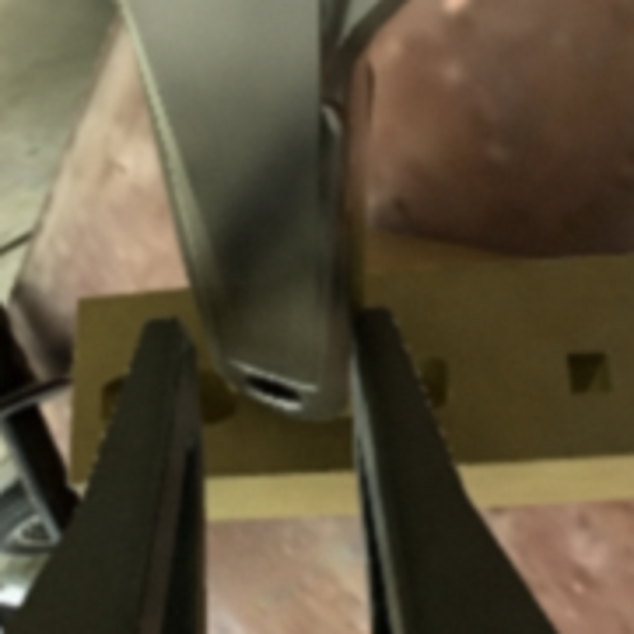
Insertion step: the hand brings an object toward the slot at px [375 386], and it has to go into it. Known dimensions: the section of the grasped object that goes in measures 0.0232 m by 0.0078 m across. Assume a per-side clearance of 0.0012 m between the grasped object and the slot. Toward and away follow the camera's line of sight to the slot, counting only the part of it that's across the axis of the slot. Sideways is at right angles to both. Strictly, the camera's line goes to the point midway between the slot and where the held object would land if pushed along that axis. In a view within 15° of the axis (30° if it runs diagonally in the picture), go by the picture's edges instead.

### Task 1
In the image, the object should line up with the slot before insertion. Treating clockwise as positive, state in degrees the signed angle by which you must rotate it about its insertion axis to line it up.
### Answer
-21.2°
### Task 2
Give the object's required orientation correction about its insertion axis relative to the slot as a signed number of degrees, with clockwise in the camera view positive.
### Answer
-21.2°
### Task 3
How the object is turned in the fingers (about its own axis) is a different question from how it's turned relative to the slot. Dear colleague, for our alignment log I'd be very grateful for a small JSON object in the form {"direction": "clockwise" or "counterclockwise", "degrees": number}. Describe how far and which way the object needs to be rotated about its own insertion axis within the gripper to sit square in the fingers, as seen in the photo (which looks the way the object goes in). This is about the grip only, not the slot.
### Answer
{"direction": "counterclockwise", "degrees": 23.0}
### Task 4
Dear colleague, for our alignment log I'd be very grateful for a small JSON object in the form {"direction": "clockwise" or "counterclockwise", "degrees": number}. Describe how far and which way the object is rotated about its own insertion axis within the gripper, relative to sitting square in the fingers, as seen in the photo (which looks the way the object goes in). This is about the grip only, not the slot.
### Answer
{"direction": "clockwise", "degrees": 23.0}
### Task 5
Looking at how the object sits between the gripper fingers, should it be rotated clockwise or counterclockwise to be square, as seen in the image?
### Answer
Counterclockwise
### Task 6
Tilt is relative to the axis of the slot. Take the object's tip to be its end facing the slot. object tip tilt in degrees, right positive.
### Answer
-7.9
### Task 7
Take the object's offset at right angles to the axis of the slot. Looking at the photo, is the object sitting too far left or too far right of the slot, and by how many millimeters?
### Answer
Too far left, 15 mm
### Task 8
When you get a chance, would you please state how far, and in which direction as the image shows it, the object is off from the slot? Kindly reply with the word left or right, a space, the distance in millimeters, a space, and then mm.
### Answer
left 15 mm
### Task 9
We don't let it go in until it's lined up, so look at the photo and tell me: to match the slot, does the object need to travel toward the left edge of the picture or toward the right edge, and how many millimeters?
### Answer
Toward the right edge, 15 mm
